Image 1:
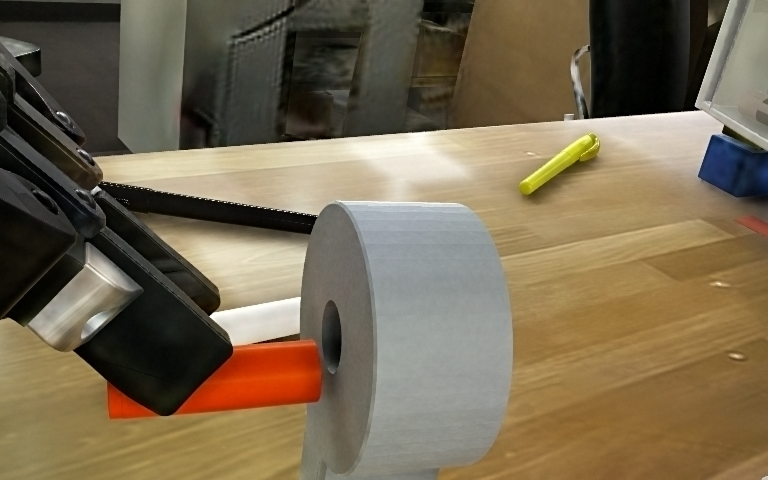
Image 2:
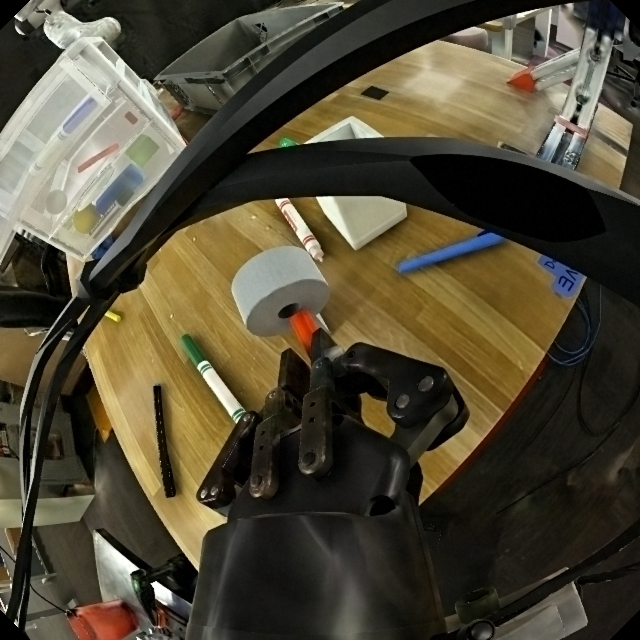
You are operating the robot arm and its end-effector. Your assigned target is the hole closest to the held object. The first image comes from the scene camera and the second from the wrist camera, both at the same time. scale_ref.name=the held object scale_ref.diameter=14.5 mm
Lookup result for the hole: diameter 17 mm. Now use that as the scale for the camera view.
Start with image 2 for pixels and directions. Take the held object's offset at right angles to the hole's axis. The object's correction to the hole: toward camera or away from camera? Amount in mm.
Toward camera, 6.6 mm.
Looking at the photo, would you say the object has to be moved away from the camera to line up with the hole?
No
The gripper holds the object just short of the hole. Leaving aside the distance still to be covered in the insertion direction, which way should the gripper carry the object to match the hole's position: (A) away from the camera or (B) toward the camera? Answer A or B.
B
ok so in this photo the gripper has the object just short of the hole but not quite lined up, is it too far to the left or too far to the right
too far to the right
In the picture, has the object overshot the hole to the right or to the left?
It has overshot to the right.
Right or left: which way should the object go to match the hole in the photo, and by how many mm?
Left, 4.4 mm
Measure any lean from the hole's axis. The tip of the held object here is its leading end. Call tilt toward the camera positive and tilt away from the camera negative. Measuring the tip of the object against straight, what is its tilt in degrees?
+4°
